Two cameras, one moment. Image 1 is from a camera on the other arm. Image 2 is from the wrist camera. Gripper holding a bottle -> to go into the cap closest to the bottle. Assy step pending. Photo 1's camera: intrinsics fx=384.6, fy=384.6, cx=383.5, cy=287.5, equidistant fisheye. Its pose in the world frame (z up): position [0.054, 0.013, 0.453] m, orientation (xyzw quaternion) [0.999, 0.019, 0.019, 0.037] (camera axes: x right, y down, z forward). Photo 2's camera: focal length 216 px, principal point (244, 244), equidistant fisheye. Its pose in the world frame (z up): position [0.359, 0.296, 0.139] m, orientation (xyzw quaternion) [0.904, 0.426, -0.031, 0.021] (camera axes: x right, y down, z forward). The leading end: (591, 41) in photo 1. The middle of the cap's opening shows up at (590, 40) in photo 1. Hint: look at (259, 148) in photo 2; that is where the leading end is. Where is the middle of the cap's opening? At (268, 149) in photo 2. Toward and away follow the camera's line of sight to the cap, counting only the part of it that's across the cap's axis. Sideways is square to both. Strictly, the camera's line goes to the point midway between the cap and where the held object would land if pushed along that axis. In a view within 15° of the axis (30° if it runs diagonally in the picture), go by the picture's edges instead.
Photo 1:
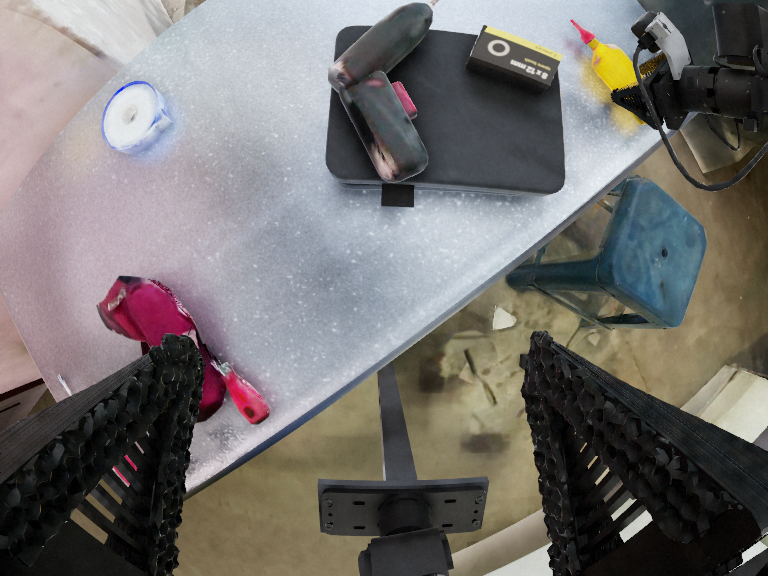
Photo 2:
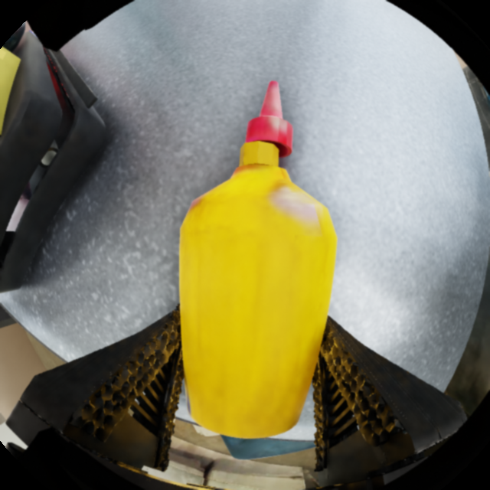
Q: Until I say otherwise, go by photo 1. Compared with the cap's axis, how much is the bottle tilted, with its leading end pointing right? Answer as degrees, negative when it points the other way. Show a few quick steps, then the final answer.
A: Leading end at (591, 41)
50 mm back along its center line: (616, 69)
If it were straight, that would be at (615, 70)
The difference has a component of 0.7 px right
At about 0.67 px/mm, that's 0.7 / 0.67 = 1.0 mm
Its tail end leans asin(1.0 / 50) = 1° that way, so its leading end points left
Answer: -1
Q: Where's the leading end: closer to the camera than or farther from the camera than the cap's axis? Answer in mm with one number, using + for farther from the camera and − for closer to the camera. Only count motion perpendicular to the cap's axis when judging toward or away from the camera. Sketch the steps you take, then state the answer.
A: Photo 1: leading end at (591, 41), cap at (590, 40)
Photo 2: leading end at (259, 148), cap at (268, 149)
Let g be the gap along the axis, d the offset away from photo 1's camera, and s the offset to the right in photo 1
s ≈ -0.2 mm
In photo 1 it looks 1.2 mm out along the axis: 1.0 g + 0.06 d = 1.2
In photo 2 it looks -3.5 mm across the axis (right is positive): 0.73 d + 0.68 s = -3.5
Solving: g = 1.5 mm, d = -4.6 mm
Answer: -4.6
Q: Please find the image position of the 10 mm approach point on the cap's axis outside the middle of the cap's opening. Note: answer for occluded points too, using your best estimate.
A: (595, 45)
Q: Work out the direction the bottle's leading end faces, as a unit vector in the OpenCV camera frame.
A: [-0.70, -0.71, -0.12]
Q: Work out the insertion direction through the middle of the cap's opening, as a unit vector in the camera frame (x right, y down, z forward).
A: [-0.65, -0.75, -0.09]
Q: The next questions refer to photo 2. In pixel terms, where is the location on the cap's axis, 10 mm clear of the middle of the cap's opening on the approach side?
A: (265, 171)
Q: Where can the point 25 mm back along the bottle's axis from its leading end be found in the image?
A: (256, 209)
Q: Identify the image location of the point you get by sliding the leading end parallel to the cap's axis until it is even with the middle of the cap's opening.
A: (260, 145)
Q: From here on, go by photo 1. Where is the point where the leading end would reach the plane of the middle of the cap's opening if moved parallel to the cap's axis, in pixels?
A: (590, 40)
